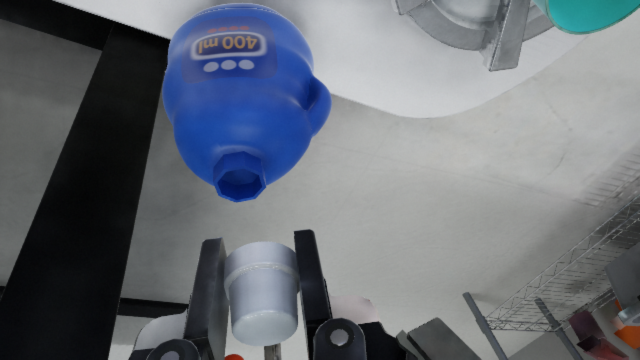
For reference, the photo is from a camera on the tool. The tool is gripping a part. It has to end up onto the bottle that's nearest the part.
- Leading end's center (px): (261, 265)
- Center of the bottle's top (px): (239, 185)
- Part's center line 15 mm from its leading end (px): (264, 304)
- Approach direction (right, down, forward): [-0.15, -0.70, 0.70]
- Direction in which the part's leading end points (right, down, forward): [-0.15, -0.65, 0.75]
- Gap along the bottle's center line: 33 mm
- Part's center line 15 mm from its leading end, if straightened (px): (264, 306)
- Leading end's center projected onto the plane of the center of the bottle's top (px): (257, 192)
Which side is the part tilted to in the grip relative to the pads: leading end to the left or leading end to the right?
Left
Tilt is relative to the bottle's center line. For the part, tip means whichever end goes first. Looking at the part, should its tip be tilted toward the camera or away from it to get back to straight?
toward
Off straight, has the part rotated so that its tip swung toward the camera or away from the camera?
Away from the camera
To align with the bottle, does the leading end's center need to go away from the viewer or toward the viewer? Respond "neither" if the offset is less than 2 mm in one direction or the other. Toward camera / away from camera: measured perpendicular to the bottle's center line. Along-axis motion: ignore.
Toward
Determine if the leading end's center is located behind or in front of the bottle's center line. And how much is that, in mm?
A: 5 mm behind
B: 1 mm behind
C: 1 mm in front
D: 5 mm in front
A
